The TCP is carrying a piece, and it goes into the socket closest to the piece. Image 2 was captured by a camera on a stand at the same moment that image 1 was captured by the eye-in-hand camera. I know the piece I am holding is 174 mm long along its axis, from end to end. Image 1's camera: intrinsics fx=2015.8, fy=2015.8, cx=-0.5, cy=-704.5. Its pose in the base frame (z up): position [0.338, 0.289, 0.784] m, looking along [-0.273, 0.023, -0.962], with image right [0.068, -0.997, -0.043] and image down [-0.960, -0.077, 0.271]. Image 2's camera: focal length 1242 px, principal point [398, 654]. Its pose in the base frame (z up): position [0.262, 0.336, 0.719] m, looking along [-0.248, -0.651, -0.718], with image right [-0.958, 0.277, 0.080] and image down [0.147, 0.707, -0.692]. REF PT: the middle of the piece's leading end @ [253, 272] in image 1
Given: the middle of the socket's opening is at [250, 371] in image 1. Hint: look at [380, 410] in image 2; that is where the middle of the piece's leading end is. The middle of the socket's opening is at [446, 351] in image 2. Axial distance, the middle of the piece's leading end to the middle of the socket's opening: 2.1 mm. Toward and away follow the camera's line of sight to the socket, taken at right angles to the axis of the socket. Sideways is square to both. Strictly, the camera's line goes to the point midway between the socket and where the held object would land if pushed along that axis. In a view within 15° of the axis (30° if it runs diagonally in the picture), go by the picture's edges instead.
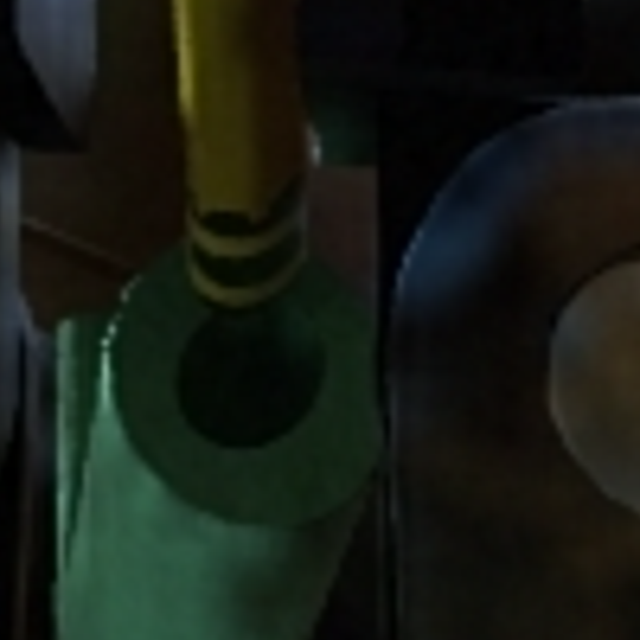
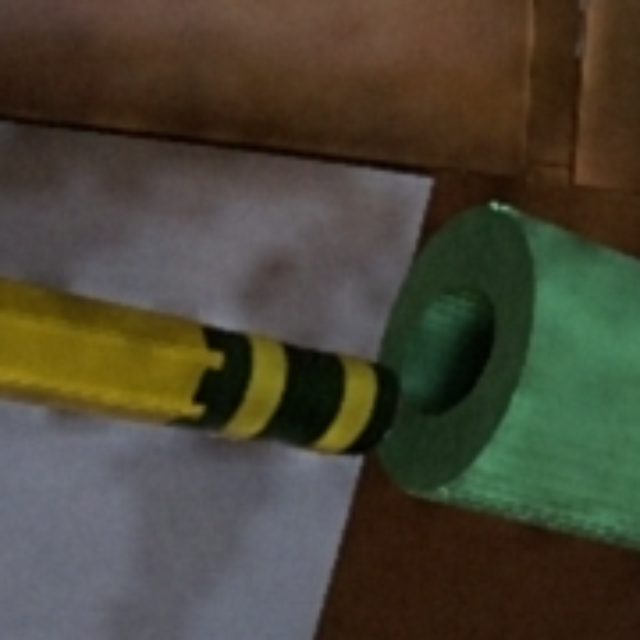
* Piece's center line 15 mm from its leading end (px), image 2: [173, 370]
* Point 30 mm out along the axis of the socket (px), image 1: [317, 137]
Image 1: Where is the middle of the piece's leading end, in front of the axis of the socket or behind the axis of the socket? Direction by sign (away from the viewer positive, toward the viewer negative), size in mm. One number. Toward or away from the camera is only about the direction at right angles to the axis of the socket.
+5
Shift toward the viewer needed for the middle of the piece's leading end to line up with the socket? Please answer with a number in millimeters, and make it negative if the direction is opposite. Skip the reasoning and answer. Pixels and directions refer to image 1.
+5
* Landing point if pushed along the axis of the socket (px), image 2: [407, 417]
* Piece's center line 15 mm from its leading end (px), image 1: [249, 158]
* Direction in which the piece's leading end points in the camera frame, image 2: [0.80, 0.04, 0.60]
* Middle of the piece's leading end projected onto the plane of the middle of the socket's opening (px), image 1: [249, 287]
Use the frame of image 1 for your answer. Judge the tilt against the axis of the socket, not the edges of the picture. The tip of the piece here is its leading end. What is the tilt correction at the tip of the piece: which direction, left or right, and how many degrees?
Left, 8°
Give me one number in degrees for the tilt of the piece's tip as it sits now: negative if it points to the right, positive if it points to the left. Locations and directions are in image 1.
-8°
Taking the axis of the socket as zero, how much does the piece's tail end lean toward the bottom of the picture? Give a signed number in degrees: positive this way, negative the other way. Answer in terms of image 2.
+4
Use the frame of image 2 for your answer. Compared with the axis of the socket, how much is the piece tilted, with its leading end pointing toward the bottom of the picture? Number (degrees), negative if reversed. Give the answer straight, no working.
-4
